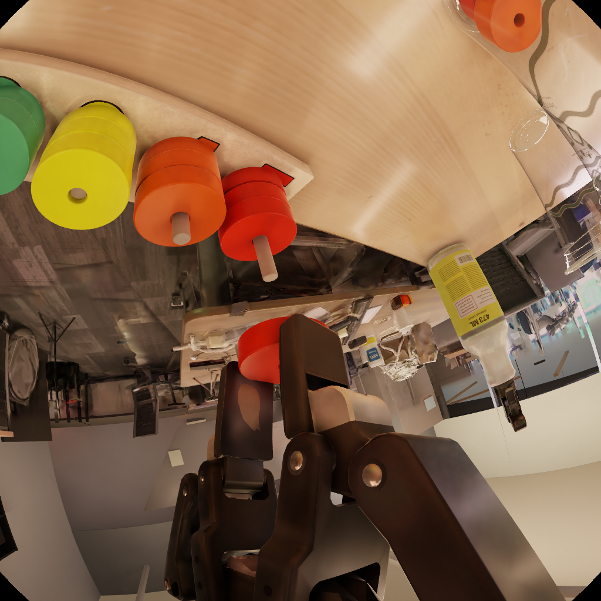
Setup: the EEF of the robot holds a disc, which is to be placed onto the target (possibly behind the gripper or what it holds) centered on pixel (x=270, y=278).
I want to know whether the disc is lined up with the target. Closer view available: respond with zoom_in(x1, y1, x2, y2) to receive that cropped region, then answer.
zoom_in(200, 250, 350, 400)
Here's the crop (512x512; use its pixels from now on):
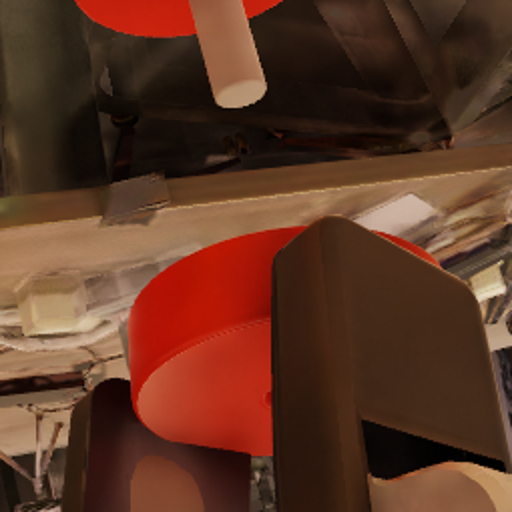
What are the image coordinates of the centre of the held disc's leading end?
(289, 315)
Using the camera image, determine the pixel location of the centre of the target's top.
(241, 96)
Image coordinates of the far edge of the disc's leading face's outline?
(305, 381)
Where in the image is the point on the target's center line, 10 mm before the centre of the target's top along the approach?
(262, 166)
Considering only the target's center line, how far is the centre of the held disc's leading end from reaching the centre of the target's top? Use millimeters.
29.4 mm
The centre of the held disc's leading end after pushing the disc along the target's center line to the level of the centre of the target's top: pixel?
(226, 93)
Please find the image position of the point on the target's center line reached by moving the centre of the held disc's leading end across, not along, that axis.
(305, 314)
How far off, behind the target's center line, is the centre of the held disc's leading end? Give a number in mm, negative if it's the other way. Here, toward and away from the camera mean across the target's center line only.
-2.0
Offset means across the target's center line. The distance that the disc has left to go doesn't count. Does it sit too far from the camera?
No.
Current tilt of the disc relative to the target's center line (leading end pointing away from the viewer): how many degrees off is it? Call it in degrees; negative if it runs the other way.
16
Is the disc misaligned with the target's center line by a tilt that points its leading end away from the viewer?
yes
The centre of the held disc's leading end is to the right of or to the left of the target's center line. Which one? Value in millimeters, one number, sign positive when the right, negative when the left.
-1.8
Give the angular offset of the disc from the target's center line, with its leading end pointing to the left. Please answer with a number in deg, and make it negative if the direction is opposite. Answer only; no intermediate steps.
-7
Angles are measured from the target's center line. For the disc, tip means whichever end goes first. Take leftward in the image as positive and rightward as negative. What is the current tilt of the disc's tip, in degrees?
-7°
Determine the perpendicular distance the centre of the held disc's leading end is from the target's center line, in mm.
2.7 mm
